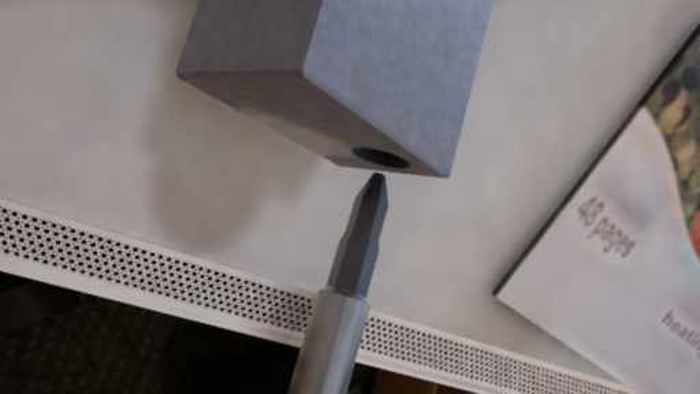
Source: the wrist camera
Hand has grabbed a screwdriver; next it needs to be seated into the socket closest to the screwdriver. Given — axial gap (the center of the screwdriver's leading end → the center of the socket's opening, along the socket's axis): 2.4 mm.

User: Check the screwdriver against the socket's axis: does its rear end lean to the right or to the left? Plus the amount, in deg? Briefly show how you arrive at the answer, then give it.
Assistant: Leading end at [379, 174]
30 mm back along its center line: [329, 348]
If it were straight, that would be at [333, 348]
The difference has a component of 3.3 px to the left
At about 6.2 px/mm, that's 3.3 / 6.2 = 0.5 mm
Its rear end leans asin(0.5 / 30) = 1° that way, so its leading end points to the right
Answer: Left, 1 degree
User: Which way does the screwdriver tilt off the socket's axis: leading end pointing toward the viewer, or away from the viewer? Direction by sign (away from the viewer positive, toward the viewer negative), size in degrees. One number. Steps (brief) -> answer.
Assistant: Leading end at [379, 174]
30 mm back along its center line: [329, 348]
If it were straight, that would be at [333, 348]
The difference has a component of 2.1 px toward the viewer
At about 0.78 px/mm, that's 2.1 / 0.78 = 2.7 mm
Its rear end leans asin(2.7 / 30) = 5° that way, so its leading end points away from the viewer
Answer: 5
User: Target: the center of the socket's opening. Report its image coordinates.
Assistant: [380, 158]
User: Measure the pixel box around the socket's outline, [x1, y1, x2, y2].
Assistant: [351, 147, 410, 168]
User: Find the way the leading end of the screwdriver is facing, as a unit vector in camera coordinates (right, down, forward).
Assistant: [0.28, -0.93, 0.23]
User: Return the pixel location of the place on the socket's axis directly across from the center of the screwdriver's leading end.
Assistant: [377, 171]
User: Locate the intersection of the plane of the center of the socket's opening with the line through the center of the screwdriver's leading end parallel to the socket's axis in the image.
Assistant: [383, 161]
